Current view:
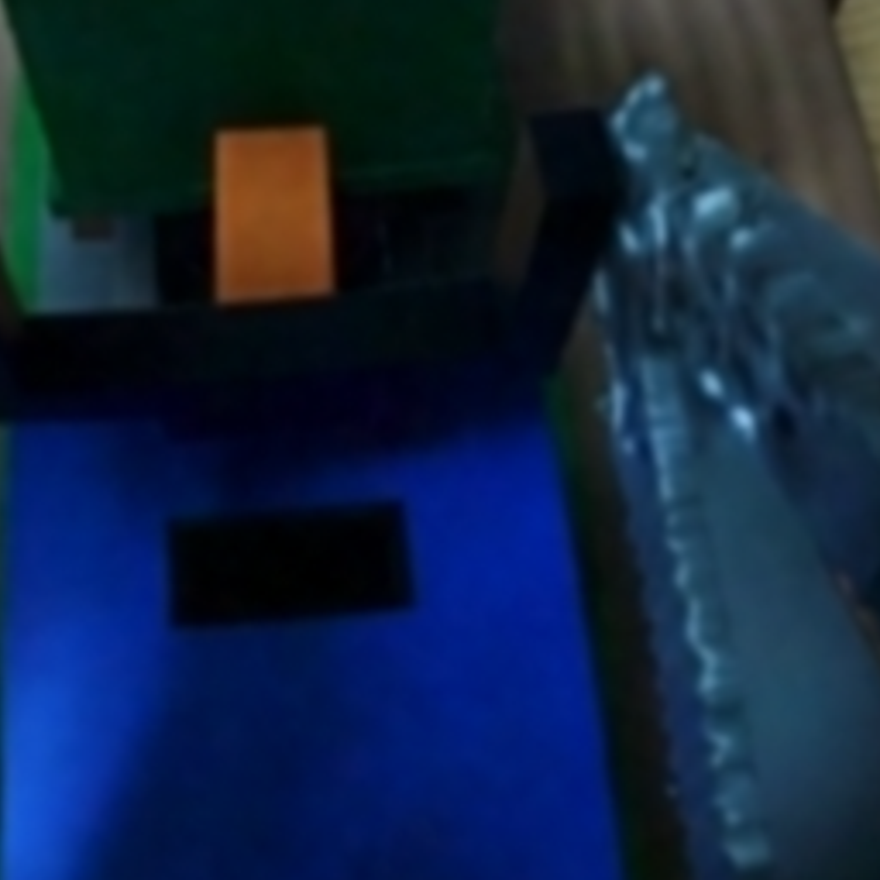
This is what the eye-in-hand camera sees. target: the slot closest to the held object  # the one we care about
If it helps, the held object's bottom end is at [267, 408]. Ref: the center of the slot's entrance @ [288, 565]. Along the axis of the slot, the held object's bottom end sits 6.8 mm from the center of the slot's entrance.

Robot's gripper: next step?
Shift the held object 0.6 mm right and 14.8 mm to the near side. Then guide it straight in.

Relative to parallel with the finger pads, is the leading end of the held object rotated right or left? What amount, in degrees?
0.6° right
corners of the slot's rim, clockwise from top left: [175, 527], [394, 509], [404, 600], [178, 619]
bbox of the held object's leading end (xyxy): [167, 366, 369, 449]
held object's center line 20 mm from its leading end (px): [259, 323]
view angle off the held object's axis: 22.2°
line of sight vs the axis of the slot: 14.7°
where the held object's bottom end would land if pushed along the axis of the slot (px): [269, 432]
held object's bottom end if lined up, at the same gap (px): [287, 548]
